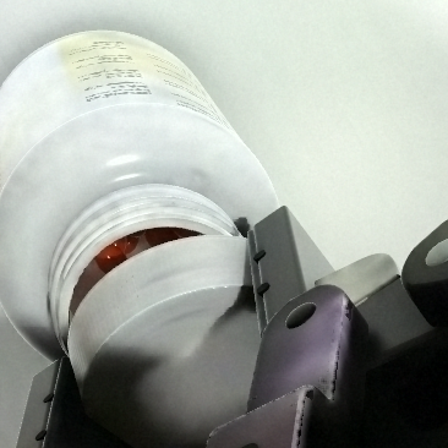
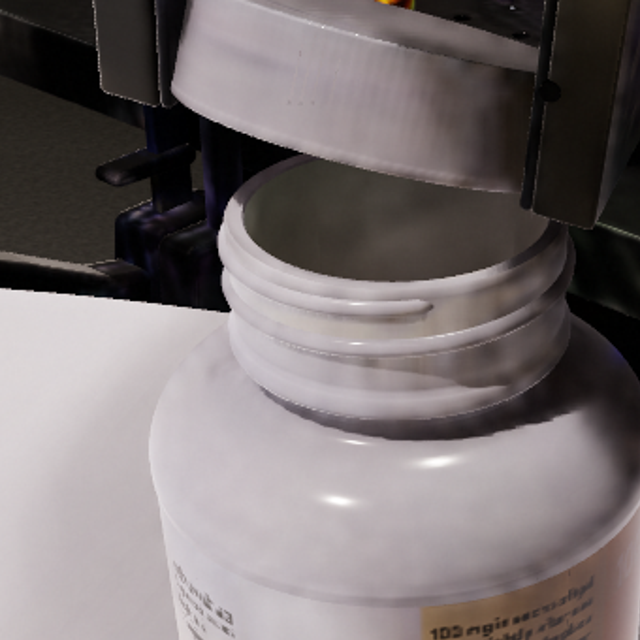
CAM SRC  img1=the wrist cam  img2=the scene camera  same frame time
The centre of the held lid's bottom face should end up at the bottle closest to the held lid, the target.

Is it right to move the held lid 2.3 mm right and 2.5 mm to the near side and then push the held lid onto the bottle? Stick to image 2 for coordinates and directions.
No. Swing the held lid's back end 14° left and 14° to the near side, pivoting on its leading end. Then make that move, and push it straight on.
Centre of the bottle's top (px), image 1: [161, 313]
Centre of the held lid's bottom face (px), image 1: [188, 326]
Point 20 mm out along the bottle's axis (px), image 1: [181, 370]
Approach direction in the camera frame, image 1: [-0.16, -0.47, 0.87]
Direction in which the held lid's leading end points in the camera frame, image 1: [-0.23, -0.72, 0.65]
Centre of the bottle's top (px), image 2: [397, 209]
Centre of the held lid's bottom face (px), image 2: [371, 134]
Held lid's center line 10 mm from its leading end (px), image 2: [391, 33]
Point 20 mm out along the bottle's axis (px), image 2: [390, 14]
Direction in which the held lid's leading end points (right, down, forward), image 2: [-0.24, 0.90, 0.36]
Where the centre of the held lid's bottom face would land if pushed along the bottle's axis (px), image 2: [374, 198]
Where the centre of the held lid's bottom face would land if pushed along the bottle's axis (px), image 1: [180, 308]

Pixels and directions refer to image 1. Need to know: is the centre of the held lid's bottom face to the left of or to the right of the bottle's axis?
Right

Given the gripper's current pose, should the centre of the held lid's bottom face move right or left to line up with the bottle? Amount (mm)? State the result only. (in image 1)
3.4 mm left
